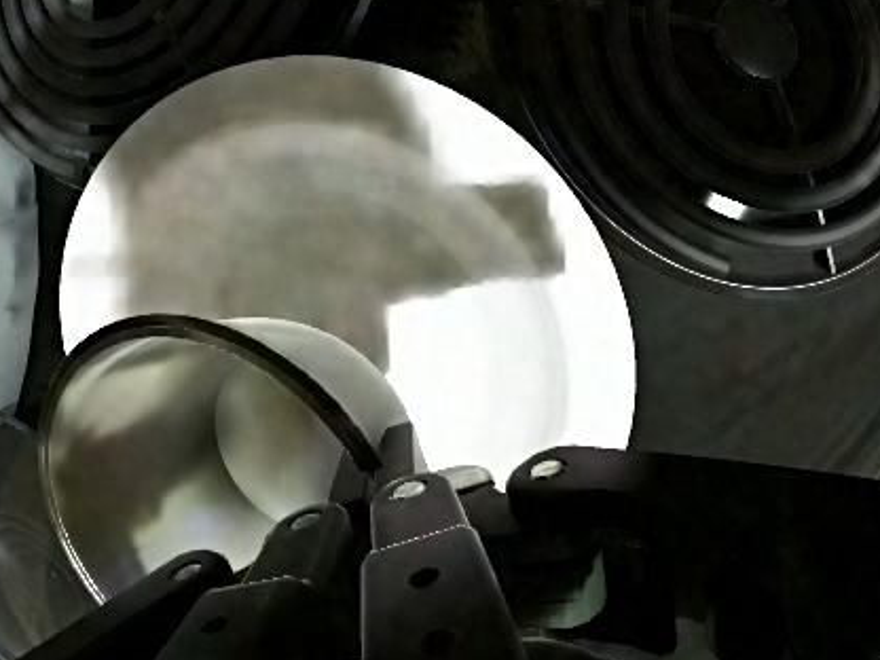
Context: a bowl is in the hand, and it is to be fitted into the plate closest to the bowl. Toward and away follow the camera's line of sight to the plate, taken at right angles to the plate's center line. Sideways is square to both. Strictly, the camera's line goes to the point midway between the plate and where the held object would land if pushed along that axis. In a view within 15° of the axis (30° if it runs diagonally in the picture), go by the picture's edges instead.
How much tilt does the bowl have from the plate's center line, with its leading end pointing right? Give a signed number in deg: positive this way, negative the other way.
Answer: 6
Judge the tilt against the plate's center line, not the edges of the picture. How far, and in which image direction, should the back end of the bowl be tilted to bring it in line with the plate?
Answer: 6° to the right
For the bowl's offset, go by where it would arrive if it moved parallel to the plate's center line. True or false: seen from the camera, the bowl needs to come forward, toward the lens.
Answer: False
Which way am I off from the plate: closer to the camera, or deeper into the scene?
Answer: Closer to the camera.
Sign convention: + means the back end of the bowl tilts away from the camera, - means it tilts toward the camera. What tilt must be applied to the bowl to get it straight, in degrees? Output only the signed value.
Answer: +4
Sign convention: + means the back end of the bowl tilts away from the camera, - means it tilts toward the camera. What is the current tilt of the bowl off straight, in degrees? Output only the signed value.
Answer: -4
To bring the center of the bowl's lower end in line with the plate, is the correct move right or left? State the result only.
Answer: Left
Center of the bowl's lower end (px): [303, 443]
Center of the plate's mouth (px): [291, 391]
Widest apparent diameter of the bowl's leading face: 221 px
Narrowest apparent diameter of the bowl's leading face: 182 px
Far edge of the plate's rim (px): [186, 522]
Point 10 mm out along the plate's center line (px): [280, 403]
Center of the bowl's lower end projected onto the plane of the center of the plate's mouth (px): [343, 392]
